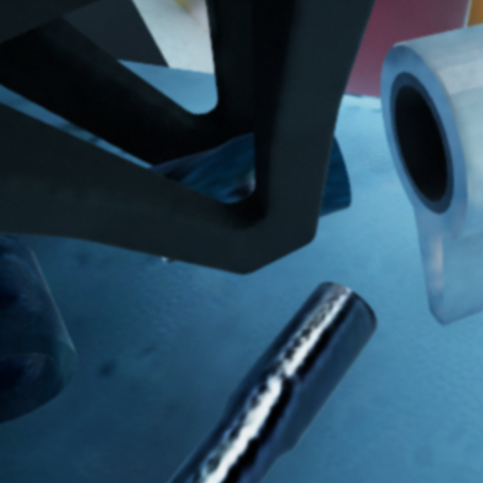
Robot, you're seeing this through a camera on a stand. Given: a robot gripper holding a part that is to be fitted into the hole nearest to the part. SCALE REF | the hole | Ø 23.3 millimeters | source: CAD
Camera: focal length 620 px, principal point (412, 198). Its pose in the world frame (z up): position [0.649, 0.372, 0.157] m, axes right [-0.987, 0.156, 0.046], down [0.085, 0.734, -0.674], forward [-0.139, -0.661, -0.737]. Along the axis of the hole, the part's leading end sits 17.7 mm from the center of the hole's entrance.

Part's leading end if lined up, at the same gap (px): (333, 169)
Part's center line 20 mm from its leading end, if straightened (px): (223, 192)
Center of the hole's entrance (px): (419, 144)

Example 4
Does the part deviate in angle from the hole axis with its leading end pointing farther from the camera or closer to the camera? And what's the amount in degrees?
Closer, 1 degree
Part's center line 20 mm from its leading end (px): (224, 195)
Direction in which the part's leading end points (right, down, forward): [0.90, -0.31, 0.30]

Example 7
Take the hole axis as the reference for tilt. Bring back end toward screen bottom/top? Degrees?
Toward screen top, 2°

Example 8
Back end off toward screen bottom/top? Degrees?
Toward screen bottom, 2°

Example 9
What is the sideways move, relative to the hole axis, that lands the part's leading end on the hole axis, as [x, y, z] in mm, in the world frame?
[0.1, -0.2, -2.3]
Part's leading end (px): (333, 161)
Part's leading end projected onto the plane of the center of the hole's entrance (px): (420, 136)
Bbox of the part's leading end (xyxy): [316, 113, 352, 207]

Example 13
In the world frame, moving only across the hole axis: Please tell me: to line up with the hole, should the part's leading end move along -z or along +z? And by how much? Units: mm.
-z, 2 mm

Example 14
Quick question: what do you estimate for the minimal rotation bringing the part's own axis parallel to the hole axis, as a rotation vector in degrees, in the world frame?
[0, -2, -1]

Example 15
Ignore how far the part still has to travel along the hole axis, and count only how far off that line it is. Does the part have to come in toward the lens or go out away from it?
out

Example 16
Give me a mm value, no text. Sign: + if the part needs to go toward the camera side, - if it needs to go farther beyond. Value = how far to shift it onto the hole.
-2
